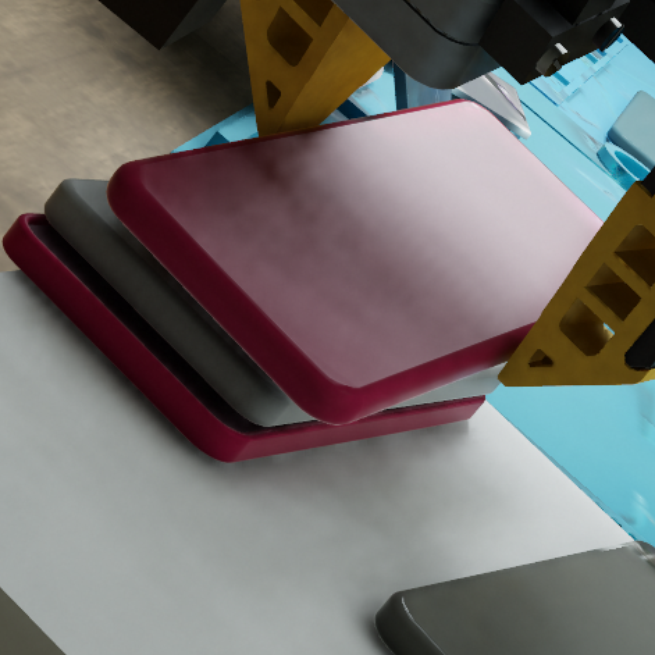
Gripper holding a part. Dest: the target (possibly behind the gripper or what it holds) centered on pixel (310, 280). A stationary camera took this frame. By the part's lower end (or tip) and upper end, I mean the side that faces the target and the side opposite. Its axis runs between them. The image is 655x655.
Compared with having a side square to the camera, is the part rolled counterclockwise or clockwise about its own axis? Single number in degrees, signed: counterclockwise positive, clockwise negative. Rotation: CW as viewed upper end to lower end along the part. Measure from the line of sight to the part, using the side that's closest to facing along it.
-18
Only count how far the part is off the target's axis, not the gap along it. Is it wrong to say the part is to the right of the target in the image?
No
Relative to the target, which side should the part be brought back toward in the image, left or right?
Left
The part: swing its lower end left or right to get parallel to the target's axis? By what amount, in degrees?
2 degrees left
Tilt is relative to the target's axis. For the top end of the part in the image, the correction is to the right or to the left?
right
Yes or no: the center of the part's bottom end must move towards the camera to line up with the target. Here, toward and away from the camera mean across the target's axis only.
No
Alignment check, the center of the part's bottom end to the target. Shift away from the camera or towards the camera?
Away
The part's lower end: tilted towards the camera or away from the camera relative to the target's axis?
Away
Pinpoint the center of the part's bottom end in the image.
(395, 257)
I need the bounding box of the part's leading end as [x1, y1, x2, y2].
[87, 119, 648, 437]
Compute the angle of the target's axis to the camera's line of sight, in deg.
74
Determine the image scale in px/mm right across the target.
4.4
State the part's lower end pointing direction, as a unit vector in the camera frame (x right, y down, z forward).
[-0.53, 0.70, 0.47]
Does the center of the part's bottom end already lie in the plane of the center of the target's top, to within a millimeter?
No
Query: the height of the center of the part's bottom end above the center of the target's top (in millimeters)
19.2
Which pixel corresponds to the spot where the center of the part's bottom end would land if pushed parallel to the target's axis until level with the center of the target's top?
(342, 321)
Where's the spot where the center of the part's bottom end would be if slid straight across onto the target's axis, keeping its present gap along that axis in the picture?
(363, 216)
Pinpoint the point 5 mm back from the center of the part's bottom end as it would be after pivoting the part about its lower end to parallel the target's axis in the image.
(410, 240)
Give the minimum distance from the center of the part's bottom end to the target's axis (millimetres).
14.3
